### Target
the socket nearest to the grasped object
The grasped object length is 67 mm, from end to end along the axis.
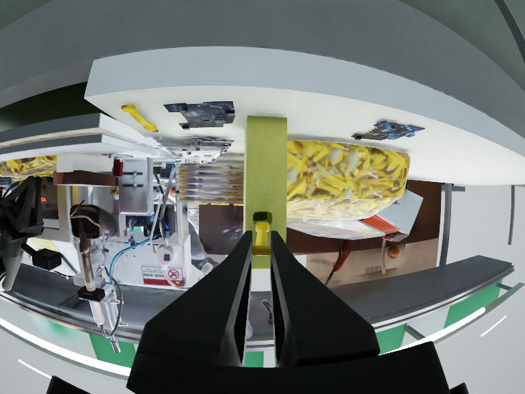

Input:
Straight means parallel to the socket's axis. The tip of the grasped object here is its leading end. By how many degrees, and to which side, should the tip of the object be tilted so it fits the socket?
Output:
7.3° to the left
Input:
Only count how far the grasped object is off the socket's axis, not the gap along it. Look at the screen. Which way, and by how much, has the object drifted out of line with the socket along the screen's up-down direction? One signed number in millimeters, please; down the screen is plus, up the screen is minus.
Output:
+3.4 mm
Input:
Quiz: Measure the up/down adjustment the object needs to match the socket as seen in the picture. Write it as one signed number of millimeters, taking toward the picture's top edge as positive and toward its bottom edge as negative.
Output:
+3.4 mm
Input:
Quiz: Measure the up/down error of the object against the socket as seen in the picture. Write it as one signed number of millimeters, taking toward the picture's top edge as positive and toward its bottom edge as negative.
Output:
-3.4 mm
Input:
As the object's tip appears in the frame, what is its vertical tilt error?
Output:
Tip tilted up
